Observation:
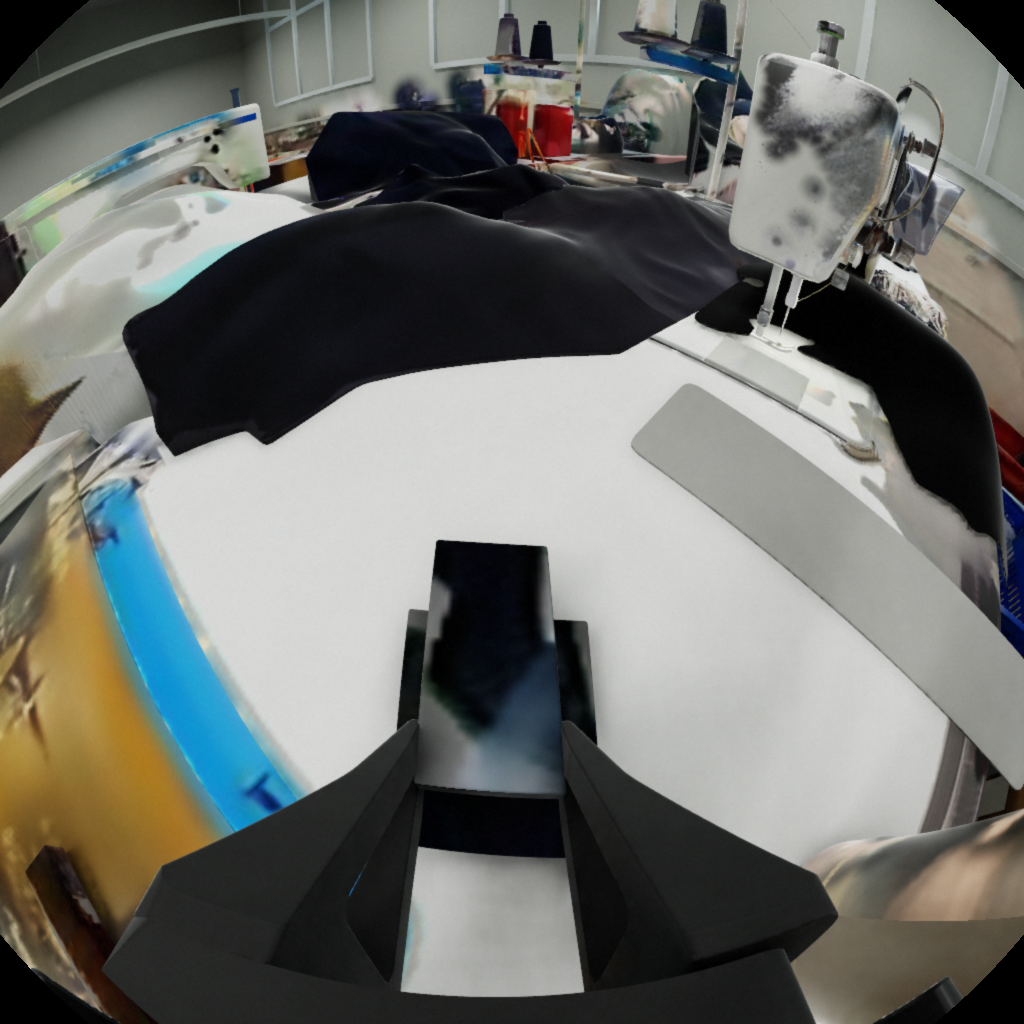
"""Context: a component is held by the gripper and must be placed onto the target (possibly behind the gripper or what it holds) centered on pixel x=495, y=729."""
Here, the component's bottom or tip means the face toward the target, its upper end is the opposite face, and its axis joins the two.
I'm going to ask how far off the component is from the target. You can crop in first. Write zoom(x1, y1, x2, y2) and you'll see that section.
zoom(210, 390, 840, 1020)
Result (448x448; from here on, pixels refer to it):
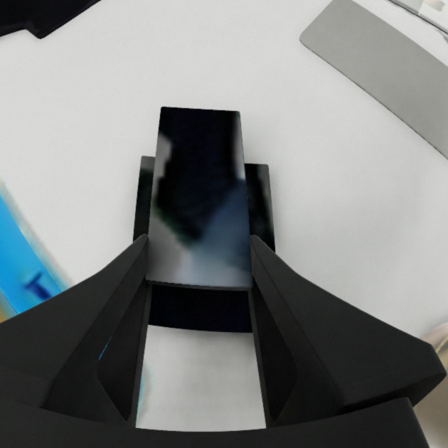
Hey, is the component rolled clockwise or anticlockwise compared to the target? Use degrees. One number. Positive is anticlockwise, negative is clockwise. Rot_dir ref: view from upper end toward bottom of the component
1
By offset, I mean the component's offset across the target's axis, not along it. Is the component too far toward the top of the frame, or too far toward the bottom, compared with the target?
Too far toward the top
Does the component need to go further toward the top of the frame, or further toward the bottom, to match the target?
Further toward the bottom
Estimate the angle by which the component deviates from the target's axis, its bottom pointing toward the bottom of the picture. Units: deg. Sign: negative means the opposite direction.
6
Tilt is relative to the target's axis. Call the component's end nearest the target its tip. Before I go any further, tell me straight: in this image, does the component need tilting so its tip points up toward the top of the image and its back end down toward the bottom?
Yes
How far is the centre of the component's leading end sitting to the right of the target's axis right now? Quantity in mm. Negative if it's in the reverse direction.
-1.1
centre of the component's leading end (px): [199, 194]
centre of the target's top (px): [202, 241]
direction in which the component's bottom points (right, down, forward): [-0.03, 0.70, 0.72]
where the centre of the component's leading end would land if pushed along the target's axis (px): [200, 207]
